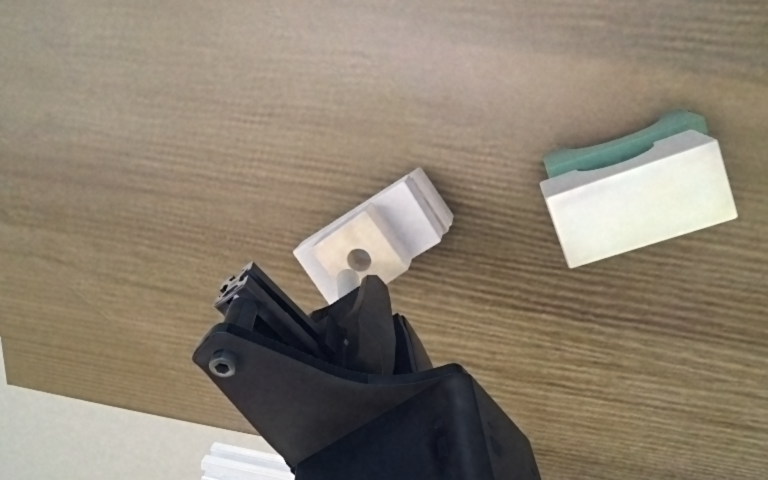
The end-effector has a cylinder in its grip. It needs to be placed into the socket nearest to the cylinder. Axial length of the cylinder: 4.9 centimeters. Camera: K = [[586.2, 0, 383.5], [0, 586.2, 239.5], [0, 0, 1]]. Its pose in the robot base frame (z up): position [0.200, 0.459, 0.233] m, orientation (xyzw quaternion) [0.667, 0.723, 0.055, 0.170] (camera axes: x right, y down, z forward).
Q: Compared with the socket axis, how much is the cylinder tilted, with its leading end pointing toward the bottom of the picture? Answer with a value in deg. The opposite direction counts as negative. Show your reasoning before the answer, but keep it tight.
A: Leading end at (347, 279)
10 mm back along its center line: (349, 291)
If it were straight, that would be at (341, 289)
The difference has a component of 2.0 px toward the bottom of the picture
At about 2.55 px/mm, that's 2.0 / 2.55 = 0.8 mm
Its rear end leans asin(0.8 / 10) = 5° that way, so its leading end points toward the top of the picture
Final answer: -5
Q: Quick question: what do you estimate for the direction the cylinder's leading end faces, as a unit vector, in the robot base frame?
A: [-0.06, -0.30, -0.95]
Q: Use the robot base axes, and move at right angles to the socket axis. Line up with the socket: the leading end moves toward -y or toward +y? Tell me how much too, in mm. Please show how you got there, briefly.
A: Move to the right ≈ 1.0 mm, along [-0.05, 1.00, 0.00]
Move toward the bottom of the picture ≈ -1.8 mm, along [1.00, 0.05, 0.00]
y: 1.0 × 1.0 + -1.8 × 0.05 = 0.9 mm
Final answer: +y, 0.9 mm
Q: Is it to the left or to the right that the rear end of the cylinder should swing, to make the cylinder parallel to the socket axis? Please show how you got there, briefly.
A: Leading end at (347, 279)
10 mm back along its center line: (349, 291)
If it were straight, that would be at (341, 289)
The difference has a component of 8.1 px to the right
At about 2.69 px/mm, that's 8.1 / 2.69 = 3.0 mm
Its rear end leans asin(3.0 / 10) = 17° that way, so its leading end points to the left
Final answer: left
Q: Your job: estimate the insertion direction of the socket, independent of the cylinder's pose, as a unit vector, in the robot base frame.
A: [0.00, 0.00, -1.00]
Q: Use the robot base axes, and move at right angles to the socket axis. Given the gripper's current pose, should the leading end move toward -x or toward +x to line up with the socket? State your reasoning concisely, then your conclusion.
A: Move to the right ≈ 1.0 mm, along [-0.05, 1.00, 0.00]
Move toward the bottom of the picture ≈ -1.8 mm, along [1.00, 0.05, 0.00]
x: 1.0 × -0.05 + -1.8 × 1.0 = -1.8 mm
Final answer: -x
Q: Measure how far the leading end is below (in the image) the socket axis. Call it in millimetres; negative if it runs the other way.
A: 1.8
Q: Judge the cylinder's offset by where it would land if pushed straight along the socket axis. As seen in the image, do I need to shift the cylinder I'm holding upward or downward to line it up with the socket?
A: upward
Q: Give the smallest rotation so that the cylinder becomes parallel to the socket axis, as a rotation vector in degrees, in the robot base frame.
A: [18, -4, 0]
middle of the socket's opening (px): (359, 260)
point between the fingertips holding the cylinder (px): (365, 316)
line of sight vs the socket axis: 24°
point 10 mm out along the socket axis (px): (353, 269)
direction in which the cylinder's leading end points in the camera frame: [-0.13, -0.38, 0.91]
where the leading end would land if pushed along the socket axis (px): (356, 264)
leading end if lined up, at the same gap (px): (349, 274)
